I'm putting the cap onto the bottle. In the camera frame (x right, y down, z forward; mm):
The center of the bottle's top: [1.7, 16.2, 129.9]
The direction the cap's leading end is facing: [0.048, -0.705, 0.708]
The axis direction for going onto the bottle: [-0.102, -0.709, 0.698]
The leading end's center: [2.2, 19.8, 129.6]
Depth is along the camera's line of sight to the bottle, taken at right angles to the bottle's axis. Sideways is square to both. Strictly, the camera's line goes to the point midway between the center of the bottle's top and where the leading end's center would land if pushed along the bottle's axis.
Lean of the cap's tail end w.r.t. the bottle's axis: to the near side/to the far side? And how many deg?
near side, 1°

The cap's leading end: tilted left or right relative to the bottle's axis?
right

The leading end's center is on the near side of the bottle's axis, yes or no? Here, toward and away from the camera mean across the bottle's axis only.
no
